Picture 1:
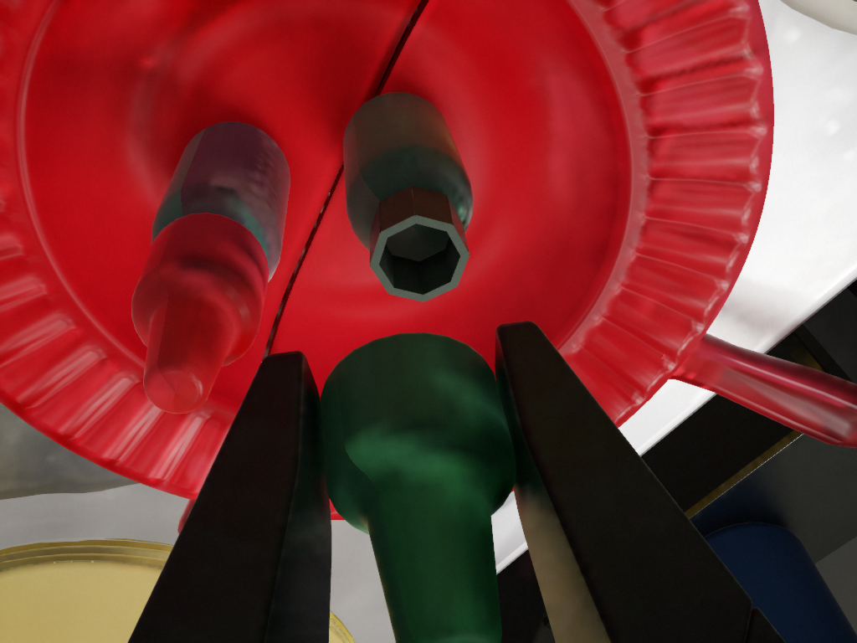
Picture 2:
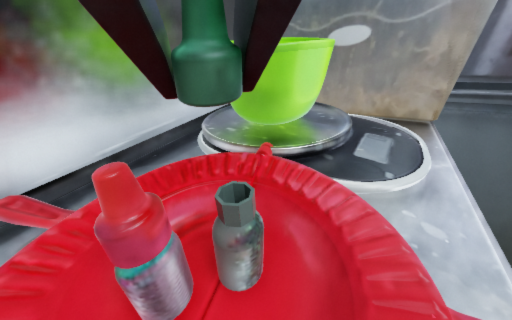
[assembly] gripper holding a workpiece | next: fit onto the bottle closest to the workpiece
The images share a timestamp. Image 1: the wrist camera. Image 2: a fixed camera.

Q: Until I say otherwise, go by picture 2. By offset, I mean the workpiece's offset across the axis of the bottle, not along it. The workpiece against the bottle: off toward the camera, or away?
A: away
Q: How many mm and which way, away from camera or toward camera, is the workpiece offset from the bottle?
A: 3.6 mm away from the camera.
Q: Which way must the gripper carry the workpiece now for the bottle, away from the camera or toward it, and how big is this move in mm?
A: Toward the camera, 3.6 mm.
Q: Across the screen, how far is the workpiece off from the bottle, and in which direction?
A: 3.3 mm to the left
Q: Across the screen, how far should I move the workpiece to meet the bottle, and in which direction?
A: 3.3 mm to the right
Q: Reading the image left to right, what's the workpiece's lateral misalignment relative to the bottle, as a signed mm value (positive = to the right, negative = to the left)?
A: -3.3 mm
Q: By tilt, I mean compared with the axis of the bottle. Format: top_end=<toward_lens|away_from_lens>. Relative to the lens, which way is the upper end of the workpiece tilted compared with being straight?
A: top_end=toward_lens
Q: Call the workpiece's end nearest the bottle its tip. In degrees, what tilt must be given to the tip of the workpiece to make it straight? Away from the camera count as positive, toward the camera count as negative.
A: -6°
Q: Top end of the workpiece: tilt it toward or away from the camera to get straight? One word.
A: away
